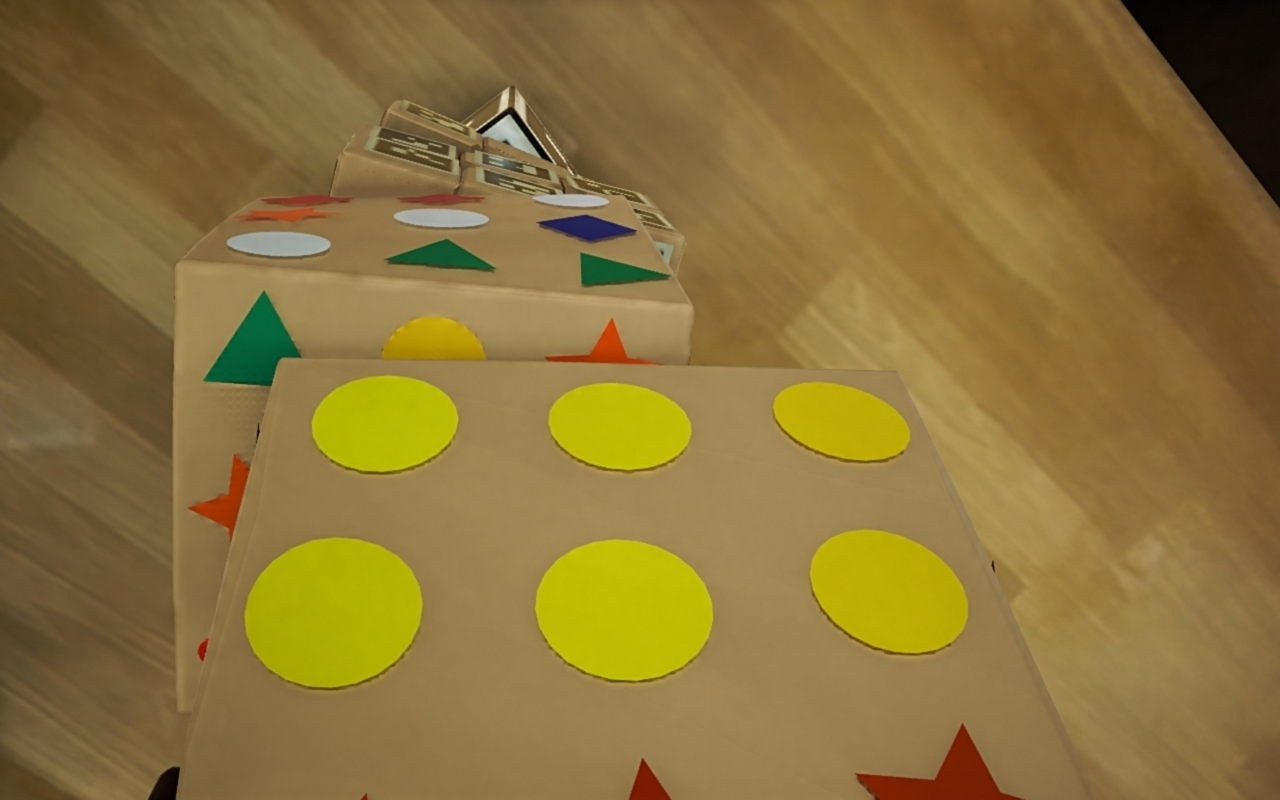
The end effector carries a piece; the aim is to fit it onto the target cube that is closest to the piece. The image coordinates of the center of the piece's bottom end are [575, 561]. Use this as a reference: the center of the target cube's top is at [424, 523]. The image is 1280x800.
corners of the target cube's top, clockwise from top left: [164, 260], [698, 309], [638, 739], [172, 720]
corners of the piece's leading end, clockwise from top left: [274, 347], [903, 359], [775, 704], [311, 723]
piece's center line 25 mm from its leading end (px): [601, 781]
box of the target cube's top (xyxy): [164, 260, 698, 739]
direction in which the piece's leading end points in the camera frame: [-0.13, -0.67, 0.73]
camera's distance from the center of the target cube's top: 13.4 cm
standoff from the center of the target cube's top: 15.5 mm
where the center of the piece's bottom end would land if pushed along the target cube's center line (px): [569, 498]
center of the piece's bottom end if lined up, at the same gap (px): [412, 590]
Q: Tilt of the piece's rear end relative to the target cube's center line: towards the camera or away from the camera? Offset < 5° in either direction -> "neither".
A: away
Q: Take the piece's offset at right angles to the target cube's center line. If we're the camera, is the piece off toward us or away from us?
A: toward us
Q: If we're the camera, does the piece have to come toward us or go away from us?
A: away from us
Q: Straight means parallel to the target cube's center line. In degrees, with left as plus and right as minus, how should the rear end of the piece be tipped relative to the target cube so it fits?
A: +4°
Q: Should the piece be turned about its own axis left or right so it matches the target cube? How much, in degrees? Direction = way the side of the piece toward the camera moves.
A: right, 2°
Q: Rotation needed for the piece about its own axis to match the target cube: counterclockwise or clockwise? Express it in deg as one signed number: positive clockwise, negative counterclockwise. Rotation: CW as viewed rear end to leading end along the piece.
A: 2
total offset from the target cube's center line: 16.9 mm
